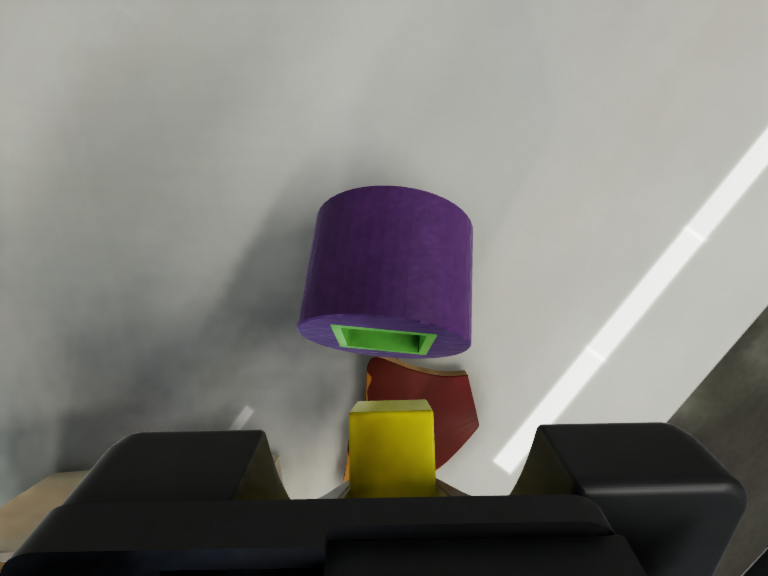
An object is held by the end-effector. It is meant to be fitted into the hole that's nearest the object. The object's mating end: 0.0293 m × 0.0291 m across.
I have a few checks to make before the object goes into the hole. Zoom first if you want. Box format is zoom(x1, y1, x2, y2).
zoom(260, 280, 540, 560)
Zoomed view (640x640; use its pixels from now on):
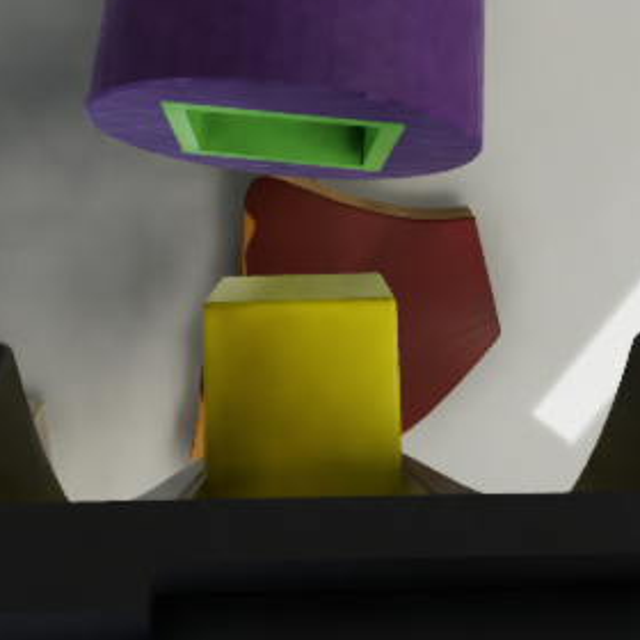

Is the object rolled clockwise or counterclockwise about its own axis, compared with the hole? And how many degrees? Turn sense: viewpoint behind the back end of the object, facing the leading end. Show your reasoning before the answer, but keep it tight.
Across its leading end, its midline runs from [212, 288] to [388, 283]
Matched to the hole, that would run from [212, 288] to [387, 283]
So it's rolled about 2° counterclockwise
So: 2 degrees counterclockwise

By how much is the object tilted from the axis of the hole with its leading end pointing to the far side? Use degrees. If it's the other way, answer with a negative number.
-12

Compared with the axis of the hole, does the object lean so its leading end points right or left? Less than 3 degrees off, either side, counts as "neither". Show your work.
Leading end at [300, 286]
30 mm back along its center line: [306, 480]
If it were straight, that would be at [283, 489]
The difference has a component of 23.6 px right
At about 6.4 px/mm, that's 23.6 / 6.4 = 3.7 mm
Its back end leans asin(3.7 / 30) = 7° that way, so its leading end points left
So: Left

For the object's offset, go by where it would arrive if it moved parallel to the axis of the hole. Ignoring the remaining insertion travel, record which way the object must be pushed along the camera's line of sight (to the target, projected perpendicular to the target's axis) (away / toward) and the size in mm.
Toward, 5.0 mm

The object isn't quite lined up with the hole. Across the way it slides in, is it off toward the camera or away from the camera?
away

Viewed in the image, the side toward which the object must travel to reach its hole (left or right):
Left

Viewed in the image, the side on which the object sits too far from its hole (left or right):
Right
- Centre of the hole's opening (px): [281, 140]
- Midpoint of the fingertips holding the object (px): [296, 475]
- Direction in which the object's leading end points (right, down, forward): [-0.03, -0.99, 0.16]
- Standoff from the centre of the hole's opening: 22.9 mm
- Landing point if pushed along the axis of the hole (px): [311, 149]
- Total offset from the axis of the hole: 7.3 mm
